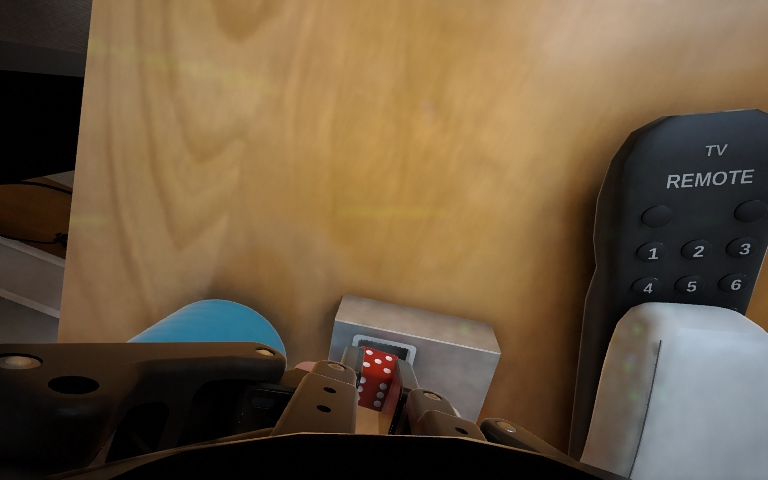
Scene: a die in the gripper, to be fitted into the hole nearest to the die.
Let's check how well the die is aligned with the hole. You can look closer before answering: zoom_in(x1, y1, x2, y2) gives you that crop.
zoom_in(320, 310, 430, 420)
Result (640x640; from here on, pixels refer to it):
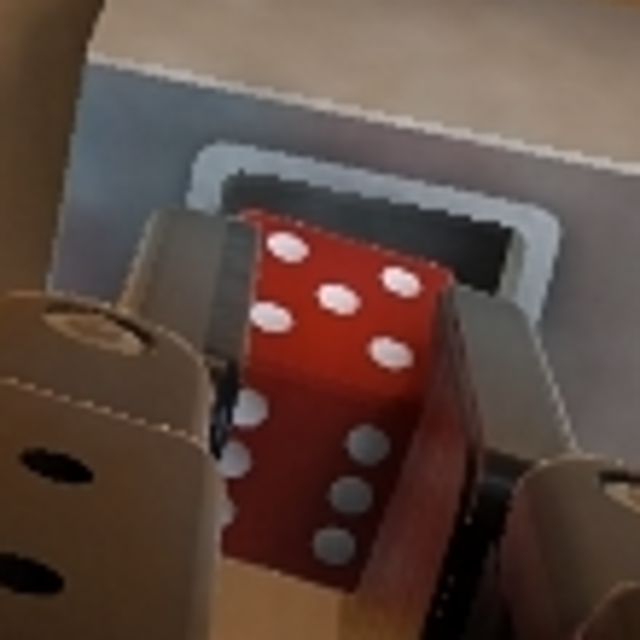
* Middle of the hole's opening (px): (348, 325)
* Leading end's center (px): (319, 326)
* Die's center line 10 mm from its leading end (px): (301, 420)
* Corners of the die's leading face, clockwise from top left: (239, 197), (461, 265), (397, 451), (182, 385)
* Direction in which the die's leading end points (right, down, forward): [0.09, -0.27, 0.96]
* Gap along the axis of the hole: 3 mm
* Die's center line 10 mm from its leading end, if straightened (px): (304, 429)
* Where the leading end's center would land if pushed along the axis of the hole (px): (324, 293)

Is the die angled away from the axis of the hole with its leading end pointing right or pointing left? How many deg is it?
1° right

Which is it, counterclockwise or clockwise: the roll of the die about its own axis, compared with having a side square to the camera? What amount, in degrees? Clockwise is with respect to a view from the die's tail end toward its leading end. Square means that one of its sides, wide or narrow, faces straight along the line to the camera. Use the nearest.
6° clockwise

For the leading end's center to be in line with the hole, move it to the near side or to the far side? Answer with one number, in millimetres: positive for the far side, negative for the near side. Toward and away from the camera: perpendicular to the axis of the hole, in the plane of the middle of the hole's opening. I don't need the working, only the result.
2

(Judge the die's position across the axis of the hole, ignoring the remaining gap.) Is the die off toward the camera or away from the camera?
toward the camera

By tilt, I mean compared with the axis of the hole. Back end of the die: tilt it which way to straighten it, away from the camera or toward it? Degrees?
Away from the camera, 3°
